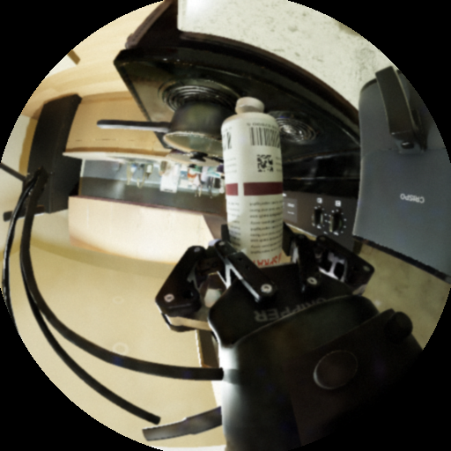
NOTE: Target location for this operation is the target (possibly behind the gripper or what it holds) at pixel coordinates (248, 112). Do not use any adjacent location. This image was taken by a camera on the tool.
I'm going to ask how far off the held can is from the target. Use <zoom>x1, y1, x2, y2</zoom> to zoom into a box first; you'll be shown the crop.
<zoom>180, 70, 320, 210</zoom>
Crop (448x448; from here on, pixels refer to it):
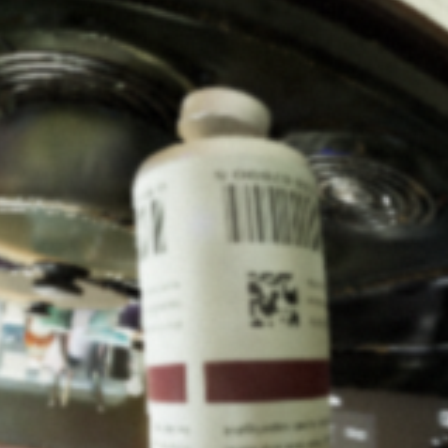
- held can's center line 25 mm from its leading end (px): [230, 247]
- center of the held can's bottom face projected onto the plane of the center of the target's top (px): [227, 146]
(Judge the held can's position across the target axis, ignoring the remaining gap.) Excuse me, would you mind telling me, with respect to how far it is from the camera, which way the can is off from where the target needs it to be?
Too far from the camera
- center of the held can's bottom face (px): [222, 169]
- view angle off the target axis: 60°
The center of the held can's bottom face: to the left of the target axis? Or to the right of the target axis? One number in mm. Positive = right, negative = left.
2
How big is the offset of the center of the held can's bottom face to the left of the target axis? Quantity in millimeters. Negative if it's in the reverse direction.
-2
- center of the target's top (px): [221, 137]
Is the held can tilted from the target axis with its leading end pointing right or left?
left
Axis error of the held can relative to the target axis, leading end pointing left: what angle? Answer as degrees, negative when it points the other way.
14
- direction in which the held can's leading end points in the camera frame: [-0.07, -0.97, -0.25]
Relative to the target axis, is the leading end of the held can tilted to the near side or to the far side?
near side
